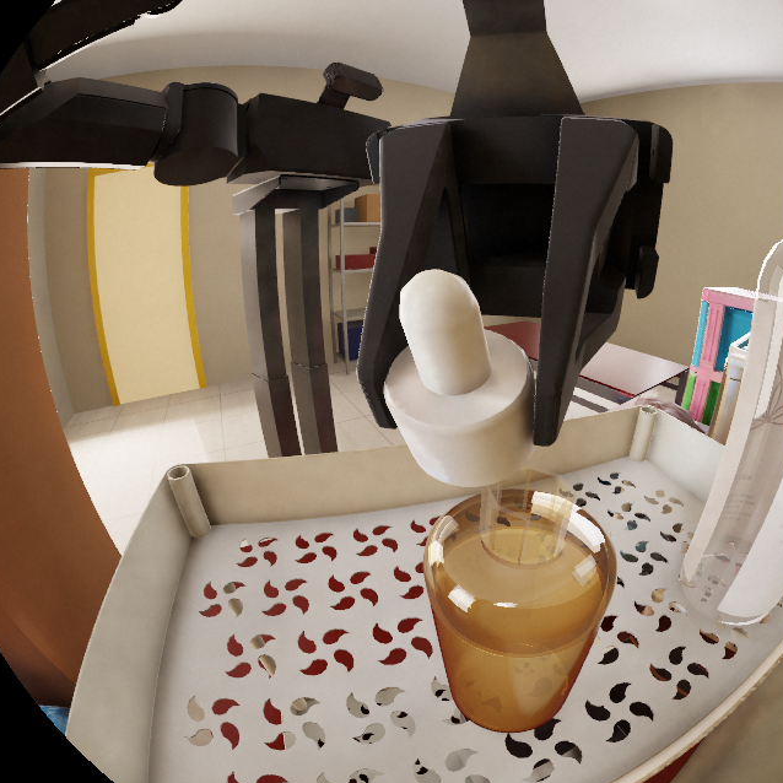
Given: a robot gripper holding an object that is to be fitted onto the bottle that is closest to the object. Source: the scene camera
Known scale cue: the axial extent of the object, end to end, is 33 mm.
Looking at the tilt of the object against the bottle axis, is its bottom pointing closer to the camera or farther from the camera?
Farther
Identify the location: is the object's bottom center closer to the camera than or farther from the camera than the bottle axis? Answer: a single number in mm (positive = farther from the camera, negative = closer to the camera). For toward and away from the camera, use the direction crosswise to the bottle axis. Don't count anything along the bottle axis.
-3.1
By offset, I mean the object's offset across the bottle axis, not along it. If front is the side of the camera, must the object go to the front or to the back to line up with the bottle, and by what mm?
To the back, 3.1 mm.
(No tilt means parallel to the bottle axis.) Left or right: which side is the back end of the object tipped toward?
Left
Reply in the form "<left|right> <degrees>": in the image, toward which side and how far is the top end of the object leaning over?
left 3.8
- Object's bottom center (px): [473, 430]
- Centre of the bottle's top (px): [528, 490]
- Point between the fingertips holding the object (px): [454, 414]
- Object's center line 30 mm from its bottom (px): [453, 291]
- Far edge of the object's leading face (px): [478, 383]
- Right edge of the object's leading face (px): [538, 432]
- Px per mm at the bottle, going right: 4.7
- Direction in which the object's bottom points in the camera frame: [0.10, 0.74, 0.67]
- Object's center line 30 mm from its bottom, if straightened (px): [478, 265]
